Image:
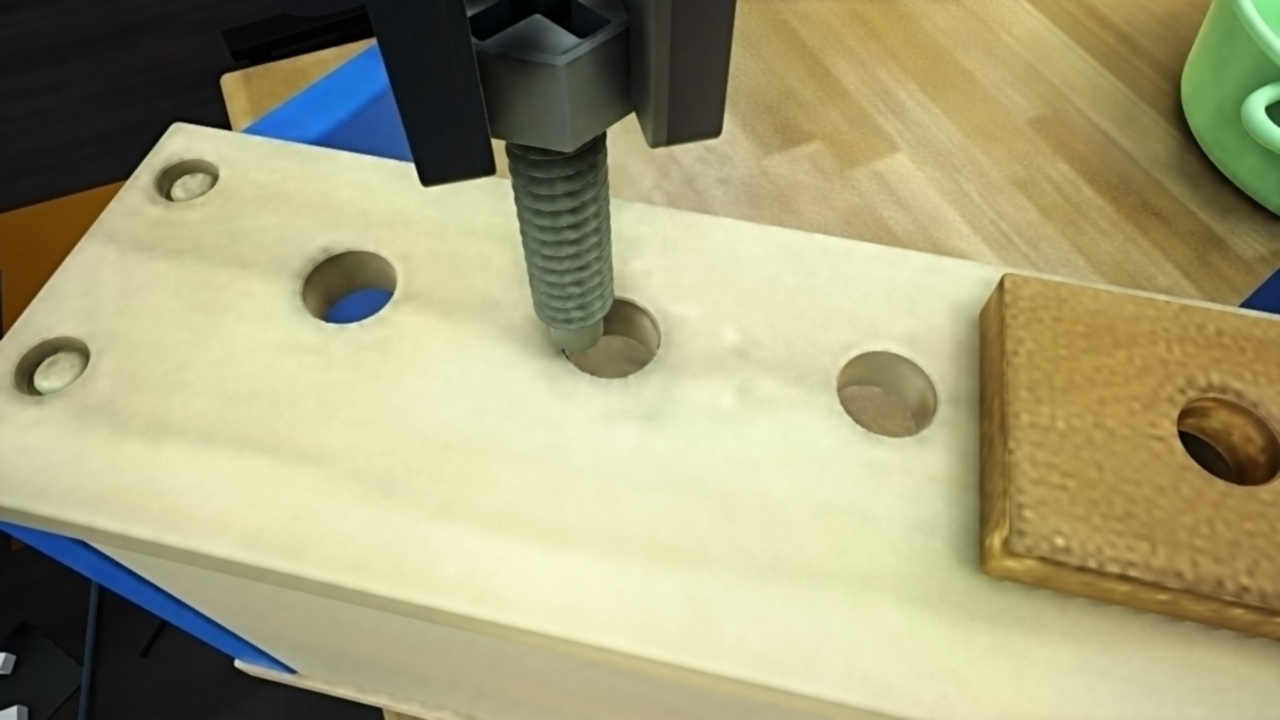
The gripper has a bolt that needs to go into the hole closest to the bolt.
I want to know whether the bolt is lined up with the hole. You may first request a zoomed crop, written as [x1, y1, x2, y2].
[390, 60, 740, 410]
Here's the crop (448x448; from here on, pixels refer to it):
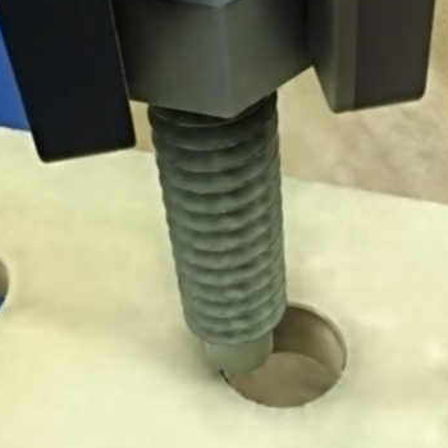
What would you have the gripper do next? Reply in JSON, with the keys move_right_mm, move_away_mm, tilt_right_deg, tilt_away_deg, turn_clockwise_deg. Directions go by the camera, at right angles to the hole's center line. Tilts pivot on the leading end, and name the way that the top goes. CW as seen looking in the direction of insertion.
{"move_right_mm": 4.7, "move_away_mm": 0.5, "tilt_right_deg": 1, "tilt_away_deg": -2, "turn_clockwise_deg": 0}
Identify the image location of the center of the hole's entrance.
(282, 353)
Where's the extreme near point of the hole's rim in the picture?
(286, 405)
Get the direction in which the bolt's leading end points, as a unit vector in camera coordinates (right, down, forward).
[0.00, 0.57, 0.82]
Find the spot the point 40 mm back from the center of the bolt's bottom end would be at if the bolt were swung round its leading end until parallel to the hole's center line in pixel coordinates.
(214, 63)
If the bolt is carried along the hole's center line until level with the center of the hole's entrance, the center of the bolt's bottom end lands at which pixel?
(240, 358)
